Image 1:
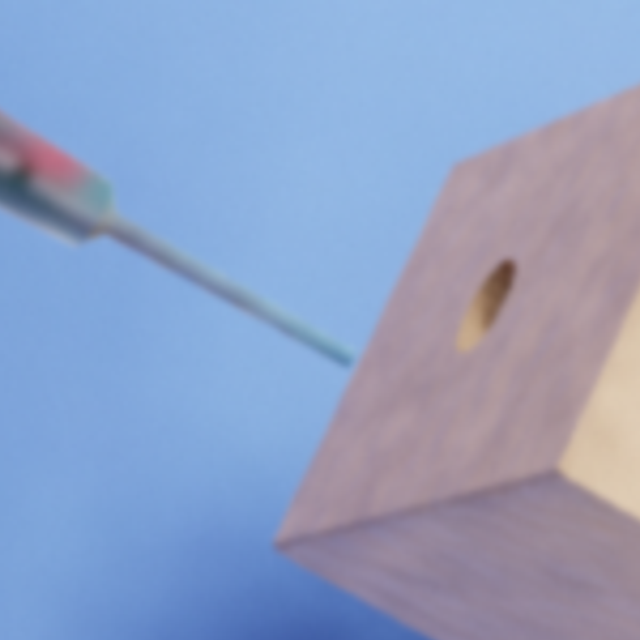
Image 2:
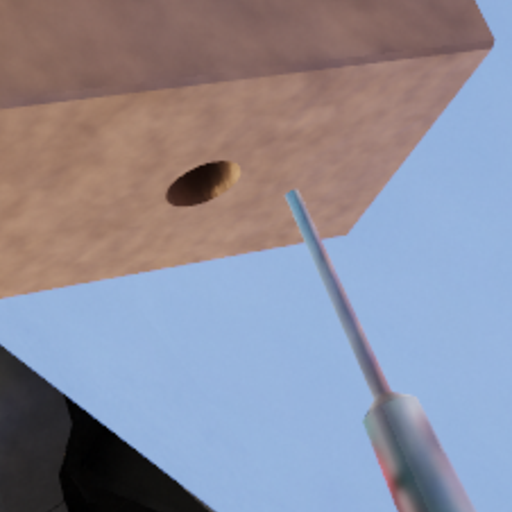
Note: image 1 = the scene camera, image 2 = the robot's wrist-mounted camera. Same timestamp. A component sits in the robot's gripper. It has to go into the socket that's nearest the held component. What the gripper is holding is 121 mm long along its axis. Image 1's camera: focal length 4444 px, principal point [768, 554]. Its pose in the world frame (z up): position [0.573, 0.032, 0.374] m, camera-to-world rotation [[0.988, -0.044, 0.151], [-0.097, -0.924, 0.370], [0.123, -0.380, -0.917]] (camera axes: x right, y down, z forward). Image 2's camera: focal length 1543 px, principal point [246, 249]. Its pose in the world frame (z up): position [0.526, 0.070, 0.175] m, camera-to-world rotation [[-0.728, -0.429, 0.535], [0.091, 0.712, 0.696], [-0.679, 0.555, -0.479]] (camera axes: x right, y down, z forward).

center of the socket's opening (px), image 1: [486, 305]
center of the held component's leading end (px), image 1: [351, 359]
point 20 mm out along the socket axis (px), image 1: [225, 150]
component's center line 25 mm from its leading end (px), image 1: [14, 170]
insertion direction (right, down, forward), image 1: [0.80, 0.47, 0.36]
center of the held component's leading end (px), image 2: [291, 193]
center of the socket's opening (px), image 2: [202, 184]
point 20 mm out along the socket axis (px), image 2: [291, 399]
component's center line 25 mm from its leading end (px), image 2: [421, 479]
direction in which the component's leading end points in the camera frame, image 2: [-0.37, -0.85, 0.38]
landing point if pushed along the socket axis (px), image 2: [265, 134]
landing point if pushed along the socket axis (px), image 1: [424, 402]

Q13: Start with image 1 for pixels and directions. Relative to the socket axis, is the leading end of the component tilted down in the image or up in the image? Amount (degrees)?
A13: up, 1°

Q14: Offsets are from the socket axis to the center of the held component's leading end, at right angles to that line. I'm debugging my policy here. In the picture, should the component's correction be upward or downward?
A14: Upward

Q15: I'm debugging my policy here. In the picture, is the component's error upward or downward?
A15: Downward

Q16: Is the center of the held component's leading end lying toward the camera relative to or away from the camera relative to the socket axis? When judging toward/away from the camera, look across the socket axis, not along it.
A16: away

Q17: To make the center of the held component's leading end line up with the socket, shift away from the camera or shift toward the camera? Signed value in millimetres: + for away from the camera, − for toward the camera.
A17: -1.1
